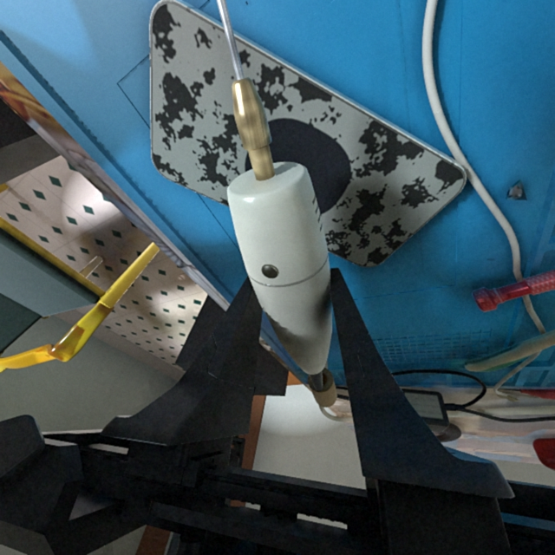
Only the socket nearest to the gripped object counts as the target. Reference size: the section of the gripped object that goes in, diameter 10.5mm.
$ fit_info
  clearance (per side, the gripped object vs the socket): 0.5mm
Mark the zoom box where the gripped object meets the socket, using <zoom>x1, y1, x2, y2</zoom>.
<zoom>270, 340, 370, 440</zoom>
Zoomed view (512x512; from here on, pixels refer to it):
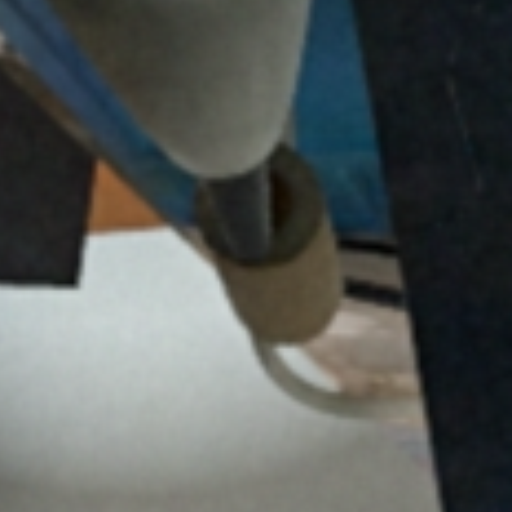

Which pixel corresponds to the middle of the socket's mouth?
(257, 201)

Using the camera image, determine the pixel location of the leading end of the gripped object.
(250, 243)

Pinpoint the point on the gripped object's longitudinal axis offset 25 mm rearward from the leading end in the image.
(231, 169)

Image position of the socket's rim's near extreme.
(269, 236)

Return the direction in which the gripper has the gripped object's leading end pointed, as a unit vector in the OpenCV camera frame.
[0.22, 0.72, 0.65]

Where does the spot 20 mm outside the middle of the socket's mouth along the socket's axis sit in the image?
(241, 147)

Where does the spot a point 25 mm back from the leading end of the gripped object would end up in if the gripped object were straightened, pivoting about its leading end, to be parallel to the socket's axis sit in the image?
(227, 177)

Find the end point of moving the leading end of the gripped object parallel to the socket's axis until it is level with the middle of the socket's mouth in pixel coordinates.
(252, 249)

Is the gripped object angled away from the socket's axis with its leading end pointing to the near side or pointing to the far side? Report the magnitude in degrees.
2 degrees to the near side

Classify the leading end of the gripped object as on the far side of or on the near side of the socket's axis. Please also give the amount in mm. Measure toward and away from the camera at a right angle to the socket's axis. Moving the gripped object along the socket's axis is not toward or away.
6.8 mm to the near side

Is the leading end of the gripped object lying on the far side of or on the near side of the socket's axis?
Near side

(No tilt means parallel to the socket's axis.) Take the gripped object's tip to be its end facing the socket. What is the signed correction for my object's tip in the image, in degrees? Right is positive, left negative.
2°
